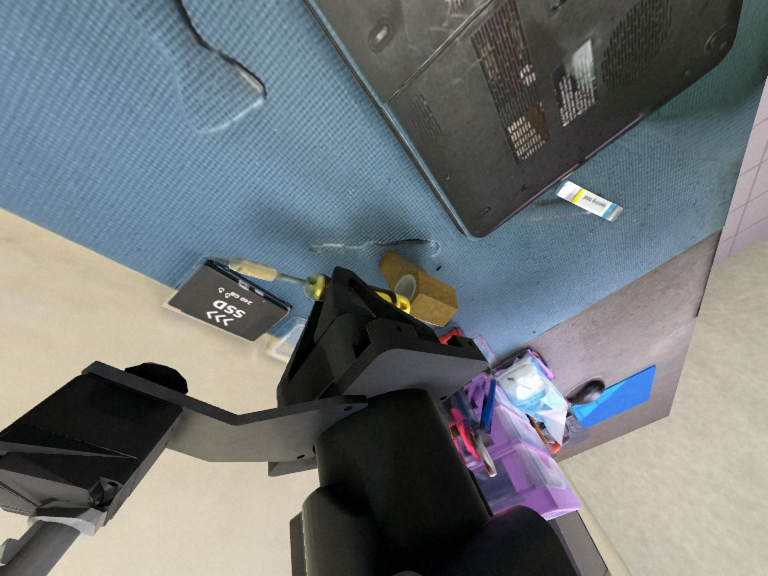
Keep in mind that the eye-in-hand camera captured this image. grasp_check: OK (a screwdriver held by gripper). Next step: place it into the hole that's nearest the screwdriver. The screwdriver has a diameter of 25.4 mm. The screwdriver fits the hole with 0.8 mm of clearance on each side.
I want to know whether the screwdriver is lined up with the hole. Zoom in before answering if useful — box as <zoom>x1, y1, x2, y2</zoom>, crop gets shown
<zoom>330, 240, 440, 350</zoom>
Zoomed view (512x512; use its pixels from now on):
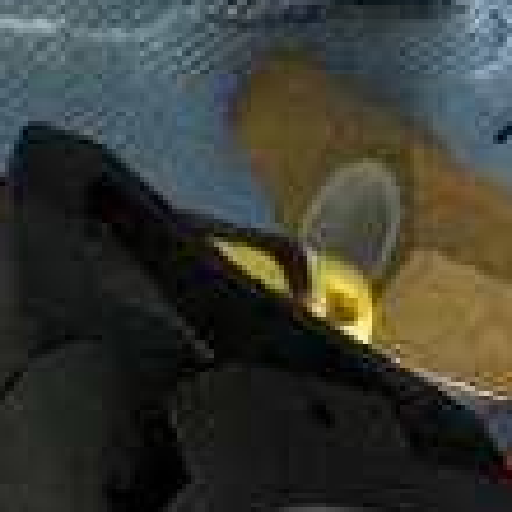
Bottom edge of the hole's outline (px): [319, 300]
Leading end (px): [351, 323]
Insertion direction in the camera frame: [0.81, 0.33, 0.49]
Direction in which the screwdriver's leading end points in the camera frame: [0.78, 0.23, 0.58]
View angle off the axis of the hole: 56°
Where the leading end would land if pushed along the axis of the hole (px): [363, 328]
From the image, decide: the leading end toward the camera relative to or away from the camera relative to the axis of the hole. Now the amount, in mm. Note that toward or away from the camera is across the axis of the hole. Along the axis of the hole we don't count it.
17 mm toward
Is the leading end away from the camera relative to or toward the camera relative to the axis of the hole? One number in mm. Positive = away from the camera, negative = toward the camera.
-17
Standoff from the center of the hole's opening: 3 mm
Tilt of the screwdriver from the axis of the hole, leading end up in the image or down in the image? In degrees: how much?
4° up
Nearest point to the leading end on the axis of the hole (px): [334, 231]
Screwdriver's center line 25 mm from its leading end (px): [246, 297]
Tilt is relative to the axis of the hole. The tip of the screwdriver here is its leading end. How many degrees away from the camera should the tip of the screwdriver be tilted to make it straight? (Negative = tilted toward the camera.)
-6°
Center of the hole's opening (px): [345, 236]
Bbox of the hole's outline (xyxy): [303, 173, 390, 301]
